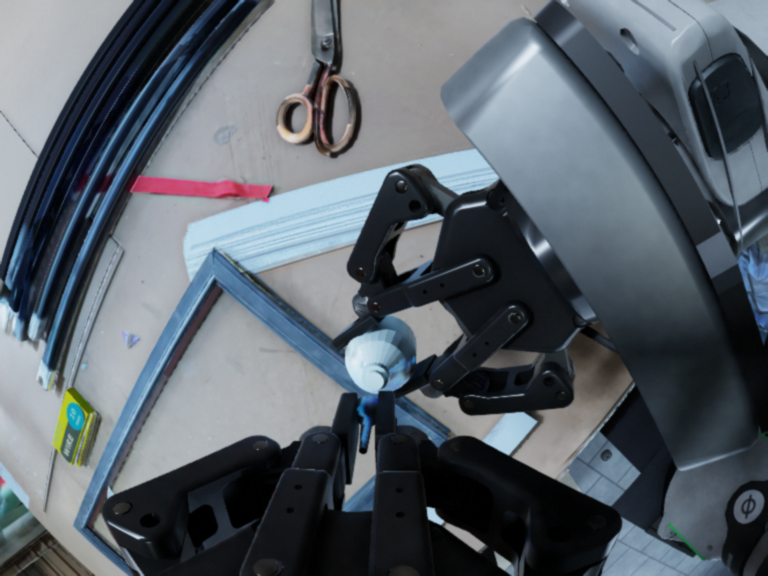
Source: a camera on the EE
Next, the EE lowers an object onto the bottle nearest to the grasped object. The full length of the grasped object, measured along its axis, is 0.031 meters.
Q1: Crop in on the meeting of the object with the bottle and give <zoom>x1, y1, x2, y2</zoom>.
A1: <zoom>330, 370, 430, 470</zoom>
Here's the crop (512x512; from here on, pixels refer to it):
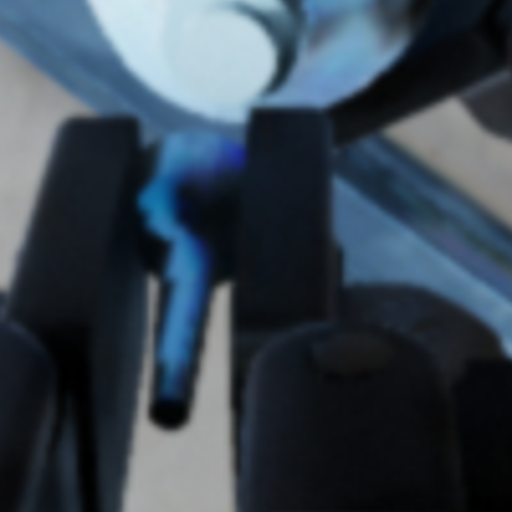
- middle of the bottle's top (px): (226, 58)
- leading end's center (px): (196, 199)
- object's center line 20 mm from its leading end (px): (176, 324)
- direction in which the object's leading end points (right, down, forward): [0.04, -0.19, 0.98]
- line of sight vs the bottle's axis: 20°
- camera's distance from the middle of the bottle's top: 18.2 cm
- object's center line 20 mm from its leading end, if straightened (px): (173, 305)
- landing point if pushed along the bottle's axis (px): (212, 126)

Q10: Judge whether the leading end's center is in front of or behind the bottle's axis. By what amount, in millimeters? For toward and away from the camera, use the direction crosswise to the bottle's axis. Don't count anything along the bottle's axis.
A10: 6.9 mm behind

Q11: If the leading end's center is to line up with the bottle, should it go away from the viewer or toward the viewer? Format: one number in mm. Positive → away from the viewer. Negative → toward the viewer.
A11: -6.9

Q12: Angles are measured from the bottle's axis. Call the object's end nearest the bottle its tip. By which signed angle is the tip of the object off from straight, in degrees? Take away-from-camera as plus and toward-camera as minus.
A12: -4°

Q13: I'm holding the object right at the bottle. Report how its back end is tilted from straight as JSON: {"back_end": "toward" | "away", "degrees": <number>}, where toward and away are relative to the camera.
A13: {"back_end": "away", "degrees": 4}
